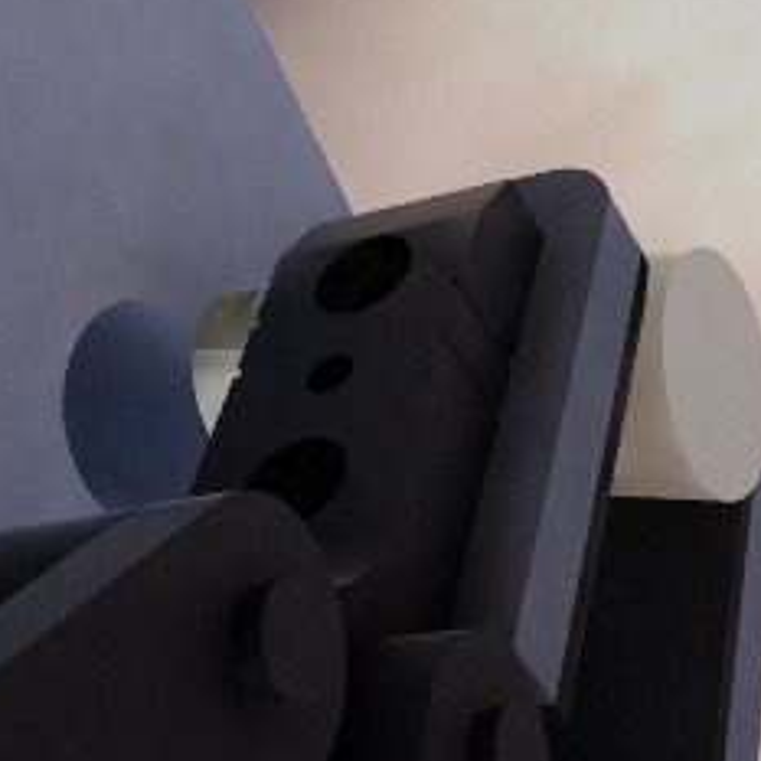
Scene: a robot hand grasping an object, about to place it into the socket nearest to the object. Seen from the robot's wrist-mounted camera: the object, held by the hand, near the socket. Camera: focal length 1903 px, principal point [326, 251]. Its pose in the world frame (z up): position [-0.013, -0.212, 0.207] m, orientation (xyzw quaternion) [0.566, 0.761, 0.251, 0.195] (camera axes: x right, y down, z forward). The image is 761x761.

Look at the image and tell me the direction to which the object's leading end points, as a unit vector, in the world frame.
[0.61, -0.66, -0.43]
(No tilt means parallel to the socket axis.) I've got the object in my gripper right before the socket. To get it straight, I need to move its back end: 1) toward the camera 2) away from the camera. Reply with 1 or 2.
1
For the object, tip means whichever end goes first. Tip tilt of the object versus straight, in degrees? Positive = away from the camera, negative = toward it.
-7.2°
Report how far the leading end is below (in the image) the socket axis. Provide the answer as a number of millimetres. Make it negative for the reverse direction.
-3.3
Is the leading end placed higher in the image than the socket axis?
Yes
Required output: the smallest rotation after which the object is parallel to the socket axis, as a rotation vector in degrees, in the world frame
[6, 4, 3]
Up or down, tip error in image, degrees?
Down 3.7°
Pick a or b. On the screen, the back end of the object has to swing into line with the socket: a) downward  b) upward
a
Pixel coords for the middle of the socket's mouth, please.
[155, 417]
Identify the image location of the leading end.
[252, 383]
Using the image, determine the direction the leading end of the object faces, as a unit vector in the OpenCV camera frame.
[-0.80, 0.05, 0.60]
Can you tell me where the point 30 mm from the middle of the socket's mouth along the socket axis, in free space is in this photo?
[435, 442]
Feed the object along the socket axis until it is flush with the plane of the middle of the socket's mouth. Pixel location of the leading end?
[158, 377]
